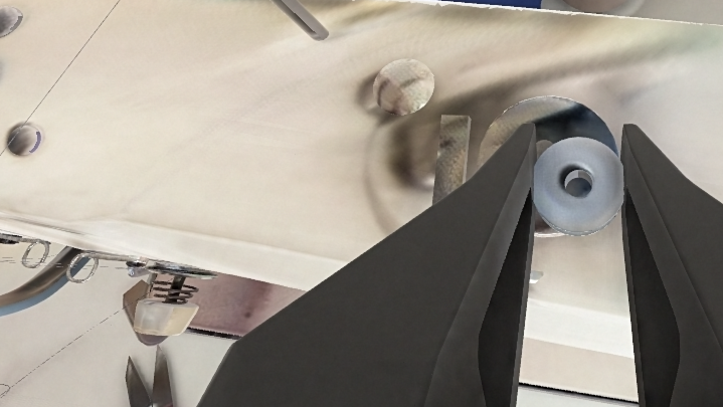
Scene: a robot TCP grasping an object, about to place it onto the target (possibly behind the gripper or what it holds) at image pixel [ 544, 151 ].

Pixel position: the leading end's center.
(578, 190)
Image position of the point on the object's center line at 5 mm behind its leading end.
(578, 186)
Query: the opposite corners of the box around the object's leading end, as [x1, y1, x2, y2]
[533, 147, 623, 236]
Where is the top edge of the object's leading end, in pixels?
(579, 146)
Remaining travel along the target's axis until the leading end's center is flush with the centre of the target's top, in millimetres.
1.6 mm
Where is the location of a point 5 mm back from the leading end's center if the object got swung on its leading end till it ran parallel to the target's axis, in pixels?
(578, 186)
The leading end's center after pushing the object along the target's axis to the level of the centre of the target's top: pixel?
(578, 191)
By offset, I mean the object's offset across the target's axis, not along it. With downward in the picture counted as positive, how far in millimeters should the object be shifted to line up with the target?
-9.7 mm
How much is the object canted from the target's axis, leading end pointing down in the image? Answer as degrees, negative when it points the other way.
0
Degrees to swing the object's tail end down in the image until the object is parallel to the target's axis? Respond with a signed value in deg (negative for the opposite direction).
0
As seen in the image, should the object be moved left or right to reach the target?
Left
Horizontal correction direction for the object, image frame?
left
